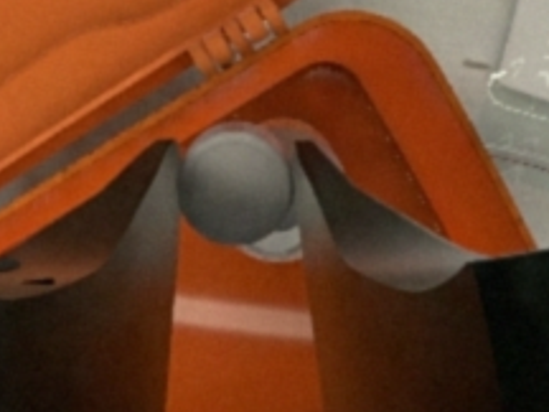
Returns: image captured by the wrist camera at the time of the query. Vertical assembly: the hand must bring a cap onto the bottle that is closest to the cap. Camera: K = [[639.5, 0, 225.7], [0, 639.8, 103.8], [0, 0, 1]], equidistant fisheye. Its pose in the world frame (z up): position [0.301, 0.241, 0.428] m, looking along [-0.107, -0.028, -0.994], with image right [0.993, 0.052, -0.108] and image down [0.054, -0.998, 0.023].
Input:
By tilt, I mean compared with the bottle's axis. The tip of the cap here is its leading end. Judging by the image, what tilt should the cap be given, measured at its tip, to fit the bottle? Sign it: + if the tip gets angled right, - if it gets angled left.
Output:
4°

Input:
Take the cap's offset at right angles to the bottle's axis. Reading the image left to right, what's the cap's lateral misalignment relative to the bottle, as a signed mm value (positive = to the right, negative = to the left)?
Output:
-9.9 mm

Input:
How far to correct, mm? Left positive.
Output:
-9.9 mm

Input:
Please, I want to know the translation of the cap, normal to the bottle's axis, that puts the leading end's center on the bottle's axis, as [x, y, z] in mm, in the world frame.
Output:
[10.5, -11.8, 0.0]

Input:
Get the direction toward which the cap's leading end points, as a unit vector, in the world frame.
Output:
[-0.06, 0.03, -1.00]

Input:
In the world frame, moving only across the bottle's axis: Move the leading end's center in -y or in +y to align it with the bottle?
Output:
-y

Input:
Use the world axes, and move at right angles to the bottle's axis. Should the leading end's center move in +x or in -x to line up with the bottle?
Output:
+x

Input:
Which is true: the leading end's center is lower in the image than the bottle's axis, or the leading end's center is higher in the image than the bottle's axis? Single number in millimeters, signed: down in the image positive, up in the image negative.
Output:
-12.3

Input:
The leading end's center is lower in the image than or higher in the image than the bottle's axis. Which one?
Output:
higher
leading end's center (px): (236, 175)
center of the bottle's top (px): (275, 217)
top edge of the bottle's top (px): (275, 175)
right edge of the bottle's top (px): (318, 217)
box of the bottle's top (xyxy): [233, 175, 317, 258]
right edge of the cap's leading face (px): (290, 175)
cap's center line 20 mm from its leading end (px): (234, 190)
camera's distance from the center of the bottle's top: 17.4 cm
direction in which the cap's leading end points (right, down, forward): [0.05, -0.06, 1.00]
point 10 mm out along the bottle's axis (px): (274, 225)

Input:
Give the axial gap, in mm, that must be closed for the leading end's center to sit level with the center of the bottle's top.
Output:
Hard to tell from nearly end-on: roughly 0 to 12 mm. A look from the side would help.
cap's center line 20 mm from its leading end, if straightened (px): (228, 187)
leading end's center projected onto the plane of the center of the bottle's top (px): (239, 172)
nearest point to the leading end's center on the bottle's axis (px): (274, 222)
